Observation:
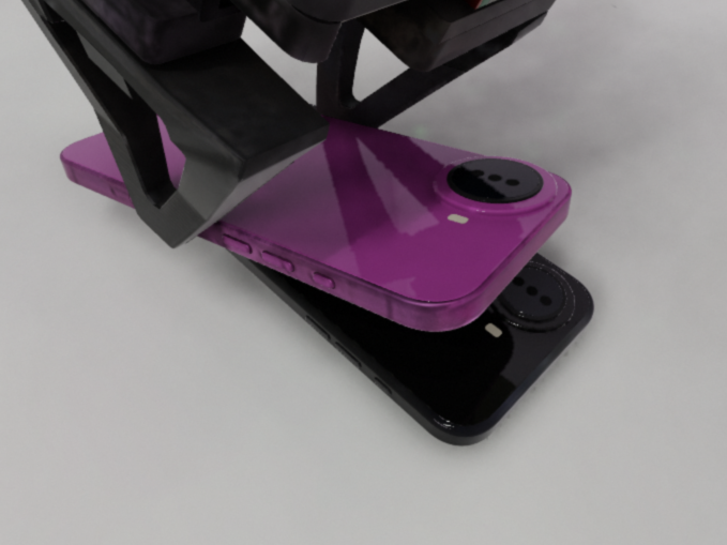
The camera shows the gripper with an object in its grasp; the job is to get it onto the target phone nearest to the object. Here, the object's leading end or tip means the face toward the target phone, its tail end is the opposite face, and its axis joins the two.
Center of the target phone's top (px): (366,228)
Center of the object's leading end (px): (301,188)
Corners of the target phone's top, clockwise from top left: (147,166), (305,93), (610,297), (468,451)
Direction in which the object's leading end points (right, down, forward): [0.01, 0.83, 0.56]
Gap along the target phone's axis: 22.1 mm
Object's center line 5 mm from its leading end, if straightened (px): (300,175)
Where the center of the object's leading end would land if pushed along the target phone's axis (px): (304,239)
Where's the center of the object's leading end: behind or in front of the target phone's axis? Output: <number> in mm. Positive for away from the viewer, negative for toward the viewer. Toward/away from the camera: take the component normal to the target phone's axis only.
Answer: -4.9
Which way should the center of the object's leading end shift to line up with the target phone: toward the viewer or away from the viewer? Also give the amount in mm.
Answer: 4.9 mm away
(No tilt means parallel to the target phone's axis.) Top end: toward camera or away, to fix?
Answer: toward
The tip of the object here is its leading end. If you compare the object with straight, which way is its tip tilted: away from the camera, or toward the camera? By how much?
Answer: Toward the camera, 15 degrees
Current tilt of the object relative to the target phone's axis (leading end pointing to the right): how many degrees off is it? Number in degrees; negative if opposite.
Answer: 5
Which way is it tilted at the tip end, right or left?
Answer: right
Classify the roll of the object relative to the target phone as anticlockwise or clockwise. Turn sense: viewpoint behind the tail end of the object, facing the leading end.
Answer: Anticlockwise
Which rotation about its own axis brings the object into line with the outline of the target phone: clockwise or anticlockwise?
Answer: Clockwise
